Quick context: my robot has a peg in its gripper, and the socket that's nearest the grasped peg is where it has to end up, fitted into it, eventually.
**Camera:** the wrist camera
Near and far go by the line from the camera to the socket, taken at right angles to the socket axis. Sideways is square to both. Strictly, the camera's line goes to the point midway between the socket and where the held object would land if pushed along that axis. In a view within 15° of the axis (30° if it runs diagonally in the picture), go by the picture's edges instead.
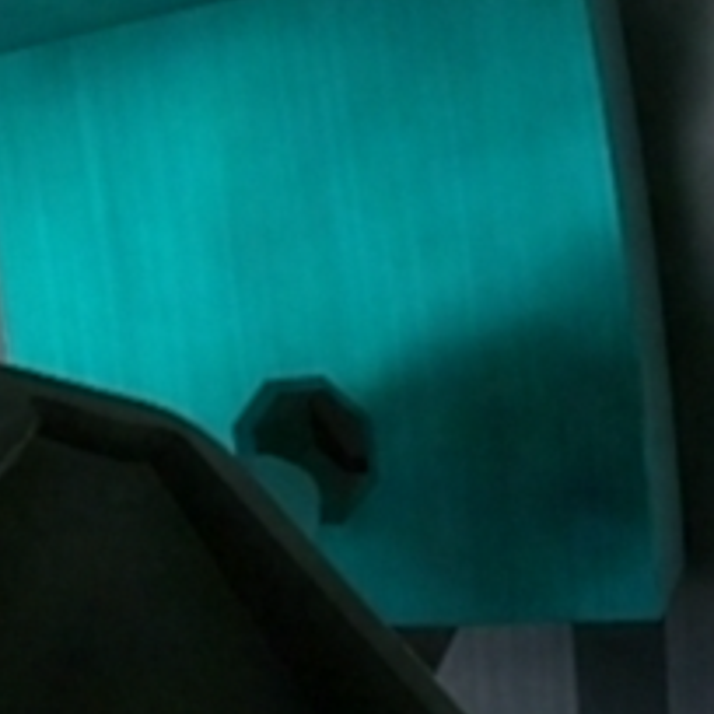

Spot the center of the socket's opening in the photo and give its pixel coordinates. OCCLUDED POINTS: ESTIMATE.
(303, 452)
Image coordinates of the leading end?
(289, 496)
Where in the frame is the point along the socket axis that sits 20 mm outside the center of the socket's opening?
(179, 521)
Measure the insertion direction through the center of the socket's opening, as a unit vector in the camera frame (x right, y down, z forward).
[0.50, -0.13, 0.86]
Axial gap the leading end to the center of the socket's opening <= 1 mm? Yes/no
yes
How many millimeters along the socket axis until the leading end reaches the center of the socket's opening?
0.6 mm
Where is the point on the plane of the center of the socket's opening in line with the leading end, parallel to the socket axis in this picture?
(292, 494)
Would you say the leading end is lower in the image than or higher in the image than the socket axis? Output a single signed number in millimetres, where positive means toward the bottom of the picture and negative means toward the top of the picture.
+2.4
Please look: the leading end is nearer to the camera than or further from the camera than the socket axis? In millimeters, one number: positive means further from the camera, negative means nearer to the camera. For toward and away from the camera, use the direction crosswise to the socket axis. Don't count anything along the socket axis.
+2.6
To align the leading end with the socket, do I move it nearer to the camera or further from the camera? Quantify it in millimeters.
2.6 mm nearer
